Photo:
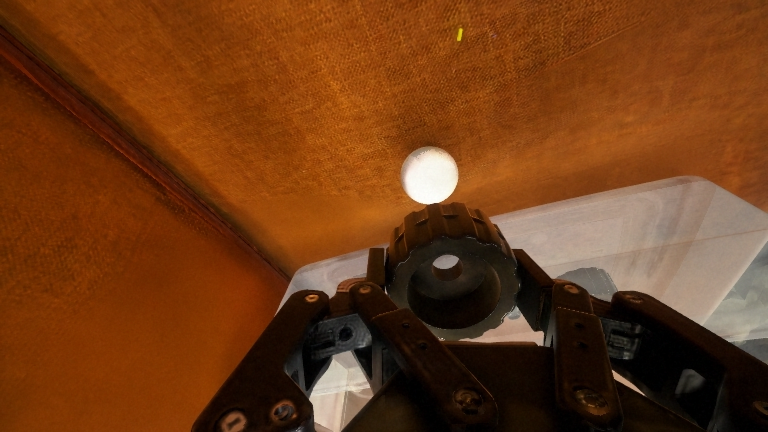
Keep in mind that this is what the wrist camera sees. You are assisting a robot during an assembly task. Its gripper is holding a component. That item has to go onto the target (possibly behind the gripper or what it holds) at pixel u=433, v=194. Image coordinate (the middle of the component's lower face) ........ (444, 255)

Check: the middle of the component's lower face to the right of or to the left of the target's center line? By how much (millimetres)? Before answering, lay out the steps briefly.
Leading end at (444, 255), target at (433, 194)
Gap along the axis ≈ 42.6 mm
Pushed straight on, it lands at (430, 199)
Its miss has a component of 4.3 px to the left
Scale that way ≈ 1.67 px/mm
Offset = 4.3 / 1.67 = 2.6 mm
Final answer: left, 2.6 mm
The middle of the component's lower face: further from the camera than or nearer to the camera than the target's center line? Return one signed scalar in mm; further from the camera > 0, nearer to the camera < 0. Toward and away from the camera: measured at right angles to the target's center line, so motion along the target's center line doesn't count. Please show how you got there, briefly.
Leading end at (444, 255), target at (433, 194)
Gap along the axis ≈ 42.6 mm
Pushed straight on, it lands at (430, 199)
Its miss has a component of 4.0 px further from the camera
Scale that way ≈ 1.17 px/mm
Offset = 4.0 / 1.17 = 3.4 mm
Final answer: 3.4
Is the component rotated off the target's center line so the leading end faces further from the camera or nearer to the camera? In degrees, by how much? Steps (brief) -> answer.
If it were straight, the component would be seen about 55° from end-on
It's seen about 32° from end-on
Its rear end leans 55 - 32 = 23° nearer to the camera, so its leading end points further from the camera
Final answer: further, 23°
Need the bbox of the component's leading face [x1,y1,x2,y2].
[385, 201, 503, 303]
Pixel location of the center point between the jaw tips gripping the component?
(442, 263)
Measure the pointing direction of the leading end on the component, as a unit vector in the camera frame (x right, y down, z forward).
[0.05, -0.40, 0.91]
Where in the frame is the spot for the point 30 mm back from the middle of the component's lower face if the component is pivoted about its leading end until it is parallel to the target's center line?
(457, 308)
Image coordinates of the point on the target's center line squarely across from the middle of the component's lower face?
(448, 250)
